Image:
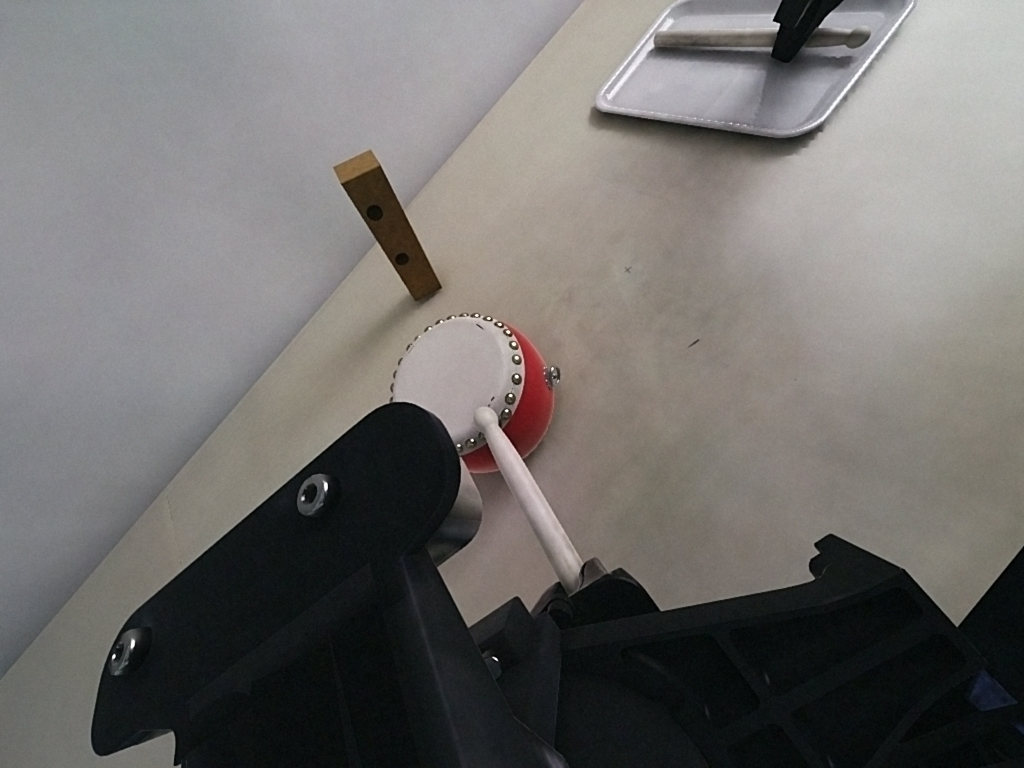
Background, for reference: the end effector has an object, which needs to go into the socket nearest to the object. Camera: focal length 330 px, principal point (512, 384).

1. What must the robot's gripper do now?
It's lined up and straight, so guide it straight in.
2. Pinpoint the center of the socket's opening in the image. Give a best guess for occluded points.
(374, 213)
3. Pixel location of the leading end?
(479, 409)
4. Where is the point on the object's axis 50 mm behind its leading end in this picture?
(516, 475)
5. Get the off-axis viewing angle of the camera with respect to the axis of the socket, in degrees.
28°
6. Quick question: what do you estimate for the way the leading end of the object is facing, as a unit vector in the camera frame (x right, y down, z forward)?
[-0.48, -0.72, 0.50]
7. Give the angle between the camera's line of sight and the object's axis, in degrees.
61°
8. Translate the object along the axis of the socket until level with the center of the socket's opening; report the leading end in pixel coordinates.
(374, 213)
